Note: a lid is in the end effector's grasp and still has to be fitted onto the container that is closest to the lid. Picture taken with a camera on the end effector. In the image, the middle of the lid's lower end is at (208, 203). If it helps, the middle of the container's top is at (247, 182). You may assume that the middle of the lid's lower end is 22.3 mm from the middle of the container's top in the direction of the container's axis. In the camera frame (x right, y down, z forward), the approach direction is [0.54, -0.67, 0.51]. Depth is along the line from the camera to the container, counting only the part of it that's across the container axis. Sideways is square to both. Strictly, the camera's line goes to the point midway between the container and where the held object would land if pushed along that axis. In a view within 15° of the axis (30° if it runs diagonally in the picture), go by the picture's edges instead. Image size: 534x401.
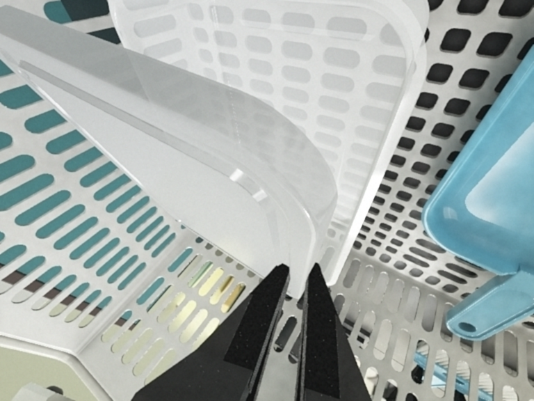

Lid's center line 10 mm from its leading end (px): (198, 215)
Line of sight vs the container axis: 59.3 degrees
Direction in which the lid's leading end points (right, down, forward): [0.54, -0.76, 0.35]
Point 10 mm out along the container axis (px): (237, 192)
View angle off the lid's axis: 78.4 degrees
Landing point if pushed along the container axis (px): (229, 181)

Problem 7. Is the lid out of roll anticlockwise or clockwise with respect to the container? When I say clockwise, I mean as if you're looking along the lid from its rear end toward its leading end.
Clockwise

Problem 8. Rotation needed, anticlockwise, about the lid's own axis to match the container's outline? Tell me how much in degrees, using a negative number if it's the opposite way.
4.7

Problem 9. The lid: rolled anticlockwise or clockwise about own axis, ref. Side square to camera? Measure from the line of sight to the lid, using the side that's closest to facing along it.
Anticlockwise

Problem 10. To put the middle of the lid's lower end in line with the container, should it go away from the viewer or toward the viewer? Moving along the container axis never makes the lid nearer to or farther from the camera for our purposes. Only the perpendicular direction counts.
Toward

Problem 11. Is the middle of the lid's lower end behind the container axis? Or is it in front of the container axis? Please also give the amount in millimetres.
Behind, 16 mm

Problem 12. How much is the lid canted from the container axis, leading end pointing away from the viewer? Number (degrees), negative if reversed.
-9.3

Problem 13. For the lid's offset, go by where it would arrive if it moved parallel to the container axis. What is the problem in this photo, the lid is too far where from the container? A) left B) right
A

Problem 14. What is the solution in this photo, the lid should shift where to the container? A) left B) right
B
